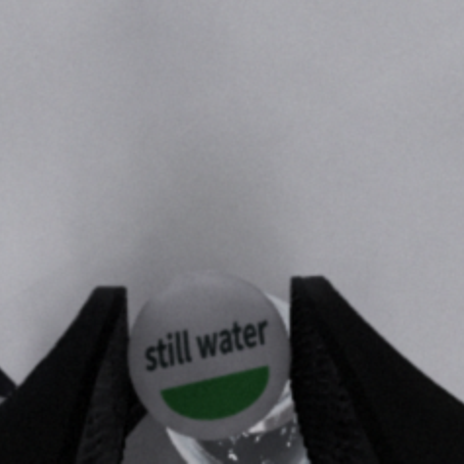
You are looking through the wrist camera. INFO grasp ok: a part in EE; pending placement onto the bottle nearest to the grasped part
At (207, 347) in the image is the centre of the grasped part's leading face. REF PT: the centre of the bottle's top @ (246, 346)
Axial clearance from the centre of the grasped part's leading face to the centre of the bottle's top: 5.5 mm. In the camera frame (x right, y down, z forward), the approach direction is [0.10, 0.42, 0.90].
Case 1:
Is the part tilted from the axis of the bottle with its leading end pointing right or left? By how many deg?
left, 5 degrees
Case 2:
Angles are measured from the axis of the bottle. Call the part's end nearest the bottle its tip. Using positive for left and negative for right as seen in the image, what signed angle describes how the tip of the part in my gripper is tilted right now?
5°
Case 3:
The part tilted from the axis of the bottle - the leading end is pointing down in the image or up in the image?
up
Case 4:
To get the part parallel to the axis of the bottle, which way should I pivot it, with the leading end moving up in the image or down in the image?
down
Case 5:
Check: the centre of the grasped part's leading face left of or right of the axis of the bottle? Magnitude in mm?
left, 7.9 mm
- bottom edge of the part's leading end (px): (208, 428)
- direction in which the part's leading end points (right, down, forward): [0.00, 0.16, 0.99]
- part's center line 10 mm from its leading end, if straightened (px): (204, 338)
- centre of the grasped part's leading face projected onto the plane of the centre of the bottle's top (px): (209, 352)
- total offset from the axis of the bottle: 8.0 mm
